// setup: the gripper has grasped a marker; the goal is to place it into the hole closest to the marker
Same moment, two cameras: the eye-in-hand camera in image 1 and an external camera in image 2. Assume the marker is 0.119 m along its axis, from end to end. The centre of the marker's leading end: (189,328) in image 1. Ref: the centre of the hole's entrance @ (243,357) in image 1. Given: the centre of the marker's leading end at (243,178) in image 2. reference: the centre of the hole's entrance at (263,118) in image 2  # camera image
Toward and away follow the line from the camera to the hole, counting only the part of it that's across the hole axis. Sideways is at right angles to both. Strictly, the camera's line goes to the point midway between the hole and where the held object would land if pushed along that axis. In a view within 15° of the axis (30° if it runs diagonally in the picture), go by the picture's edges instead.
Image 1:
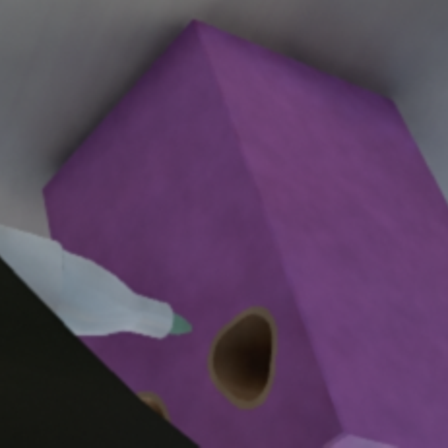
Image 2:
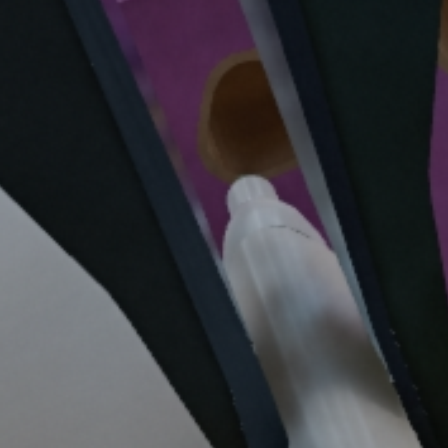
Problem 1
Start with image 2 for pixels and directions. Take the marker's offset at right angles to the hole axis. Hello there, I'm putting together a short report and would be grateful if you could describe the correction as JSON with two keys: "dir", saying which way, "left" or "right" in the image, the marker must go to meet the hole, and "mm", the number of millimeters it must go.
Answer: {"dir": "right", "mm": 4.1}

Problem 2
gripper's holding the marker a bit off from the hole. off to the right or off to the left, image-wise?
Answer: to the left

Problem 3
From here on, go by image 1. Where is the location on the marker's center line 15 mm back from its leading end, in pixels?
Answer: (104,304)

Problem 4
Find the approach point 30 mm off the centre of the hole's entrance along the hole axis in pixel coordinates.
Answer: (79,311)

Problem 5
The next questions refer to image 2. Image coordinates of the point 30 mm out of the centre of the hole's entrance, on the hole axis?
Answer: (310,237)

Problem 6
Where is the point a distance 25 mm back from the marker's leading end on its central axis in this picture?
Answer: (283,282)

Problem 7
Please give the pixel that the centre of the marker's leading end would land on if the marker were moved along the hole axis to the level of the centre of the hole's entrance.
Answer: (224,126)

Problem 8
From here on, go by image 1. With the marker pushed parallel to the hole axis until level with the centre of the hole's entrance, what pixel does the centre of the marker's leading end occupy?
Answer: (263,349)
